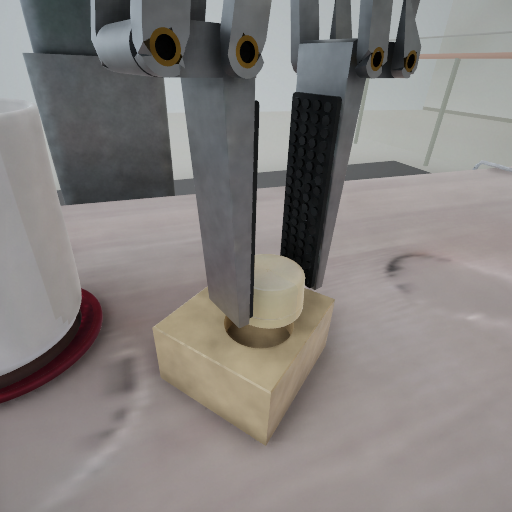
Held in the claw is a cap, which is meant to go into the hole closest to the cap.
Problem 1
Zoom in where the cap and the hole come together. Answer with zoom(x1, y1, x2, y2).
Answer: zoom(180, 230, 350, 400)
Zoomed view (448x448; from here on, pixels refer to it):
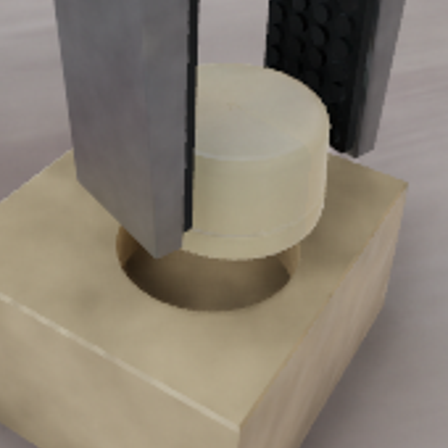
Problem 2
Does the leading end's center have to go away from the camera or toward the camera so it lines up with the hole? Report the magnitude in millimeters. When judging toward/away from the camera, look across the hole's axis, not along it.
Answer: Away, 1 mm
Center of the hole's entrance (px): [208, 242]
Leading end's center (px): [228, 195]
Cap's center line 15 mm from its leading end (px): [233, 118]
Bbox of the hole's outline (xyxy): [116, 185, 300, 311]
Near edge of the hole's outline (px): [202, 311]
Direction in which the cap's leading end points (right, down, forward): [-0.03, 0.86, 0.51]
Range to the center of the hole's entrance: 14.5 cm
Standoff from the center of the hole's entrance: 11 mm
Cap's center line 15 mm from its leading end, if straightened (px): [234, 118]
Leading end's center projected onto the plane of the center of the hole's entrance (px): [225, 247]
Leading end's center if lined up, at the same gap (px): [210, 191]
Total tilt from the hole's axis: 0°
